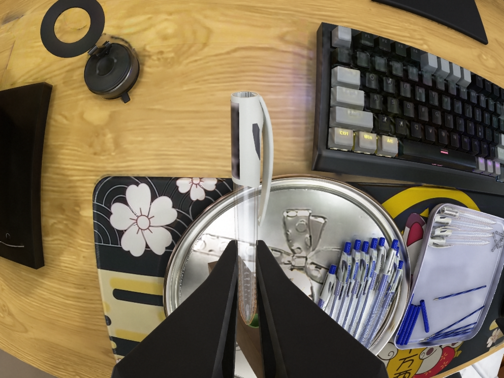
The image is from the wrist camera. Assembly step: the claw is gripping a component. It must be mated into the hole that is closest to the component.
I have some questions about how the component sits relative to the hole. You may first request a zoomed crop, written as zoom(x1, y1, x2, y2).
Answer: zoom(200, 270, 300, 370)
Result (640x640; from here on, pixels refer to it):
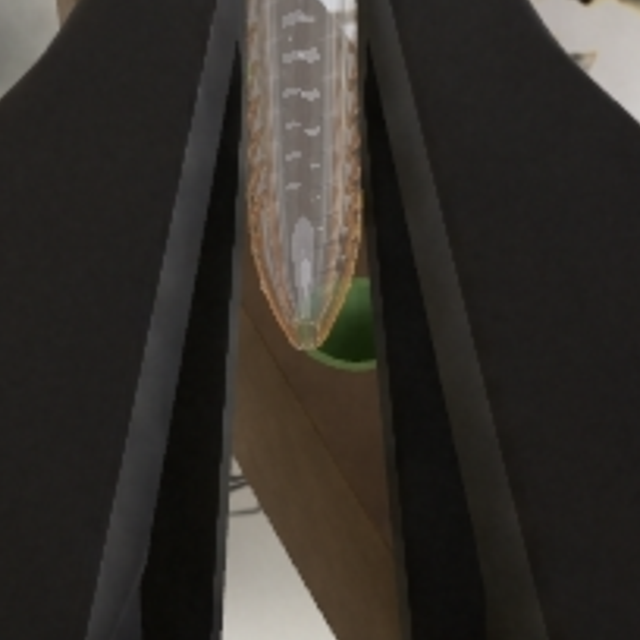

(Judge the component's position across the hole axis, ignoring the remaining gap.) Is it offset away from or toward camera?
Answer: Toward

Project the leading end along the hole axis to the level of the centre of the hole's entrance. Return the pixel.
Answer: [308, 361]

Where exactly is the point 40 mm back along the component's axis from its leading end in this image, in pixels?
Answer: [303, 102]

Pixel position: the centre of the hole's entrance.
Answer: [356, 322]

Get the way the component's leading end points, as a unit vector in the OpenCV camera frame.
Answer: [-0.01, 0.83, 0.56]

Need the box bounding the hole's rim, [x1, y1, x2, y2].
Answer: [304, 285, 408, 362]

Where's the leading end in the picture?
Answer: [307, 334]

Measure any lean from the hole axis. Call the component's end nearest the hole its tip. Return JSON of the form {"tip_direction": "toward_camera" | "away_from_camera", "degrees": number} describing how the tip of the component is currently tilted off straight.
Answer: {"tip_direction": "away_from_camera", "degrees": 13.3}

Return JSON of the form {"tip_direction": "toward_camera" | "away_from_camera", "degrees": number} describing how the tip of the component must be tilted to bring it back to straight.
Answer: {"tip_direction": "toward_camera", "degrees": 13.3}

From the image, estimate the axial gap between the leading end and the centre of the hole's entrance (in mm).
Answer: 4.3 mm

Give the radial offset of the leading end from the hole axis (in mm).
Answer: 6.8 mm
